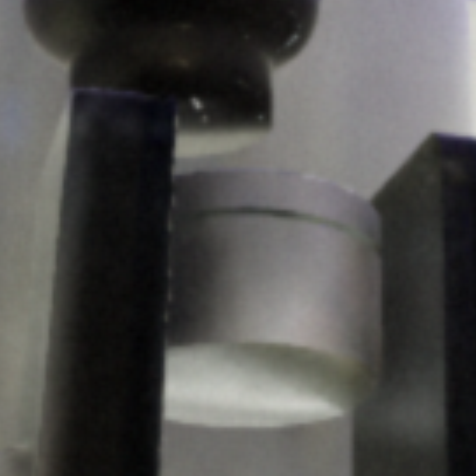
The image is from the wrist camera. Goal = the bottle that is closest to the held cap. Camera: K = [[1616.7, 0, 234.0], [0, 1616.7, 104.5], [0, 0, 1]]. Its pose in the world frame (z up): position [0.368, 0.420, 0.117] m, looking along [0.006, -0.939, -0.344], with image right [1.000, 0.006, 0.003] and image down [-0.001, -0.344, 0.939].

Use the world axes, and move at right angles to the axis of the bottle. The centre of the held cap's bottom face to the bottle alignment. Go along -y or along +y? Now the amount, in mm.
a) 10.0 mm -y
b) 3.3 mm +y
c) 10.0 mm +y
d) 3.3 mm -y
b
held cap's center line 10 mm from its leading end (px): (243, 346)
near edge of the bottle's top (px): (167, 88)
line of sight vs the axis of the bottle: 71°
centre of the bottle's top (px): (169, 125)
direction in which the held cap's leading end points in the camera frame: [0.01, -0.89, 0.46]
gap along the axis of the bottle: 7.1 mm
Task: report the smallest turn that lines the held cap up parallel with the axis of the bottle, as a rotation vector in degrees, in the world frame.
[7, 1, 0]
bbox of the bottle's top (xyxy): [66, 89, 272, 157]
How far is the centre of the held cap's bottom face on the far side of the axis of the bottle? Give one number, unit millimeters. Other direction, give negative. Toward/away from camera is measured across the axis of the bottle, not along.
3.3
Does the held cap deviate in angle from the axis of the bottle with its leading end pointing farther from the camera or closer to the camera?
farther
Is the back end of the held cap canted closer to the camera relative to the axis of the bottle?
yes
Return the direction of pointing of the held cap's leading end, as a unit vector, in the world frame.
[0.01, -0.13, -0.99]
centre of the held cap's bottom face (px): (244, 224)
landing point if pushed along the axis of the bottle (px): (243, 139)
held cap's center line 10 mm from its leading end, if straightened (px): (244, 350)
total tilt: 7°
